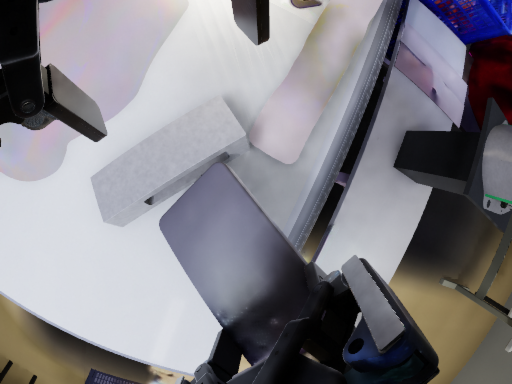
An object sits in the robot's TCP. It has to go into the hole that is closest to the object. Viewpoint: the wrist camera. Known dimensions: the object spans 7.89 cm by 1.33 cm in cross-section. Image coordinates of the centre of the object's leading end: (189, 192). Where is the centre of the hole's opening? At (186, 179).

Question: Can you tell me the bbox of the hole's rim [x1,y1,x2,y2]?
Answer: [142, 150, 230, 205]

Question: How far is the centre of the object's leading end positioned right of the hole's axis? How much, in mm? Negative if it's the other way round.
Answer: -2.9

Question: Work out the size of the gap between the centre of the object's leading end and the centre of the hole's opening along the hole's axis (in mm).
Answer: 9.2 mm

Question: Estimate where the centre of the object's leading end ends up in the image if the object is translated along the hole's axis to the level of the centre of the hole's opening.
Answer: (184, 183)

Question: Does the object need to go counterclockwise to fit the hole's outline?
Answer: No

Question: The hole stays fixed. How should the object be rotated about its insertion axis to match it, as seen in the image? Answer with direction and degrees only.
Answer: clockwise 15.8 degrees

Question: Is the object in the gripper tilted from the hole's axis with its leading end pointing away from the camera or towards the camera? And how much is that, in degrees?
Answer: away, 6.9 deg
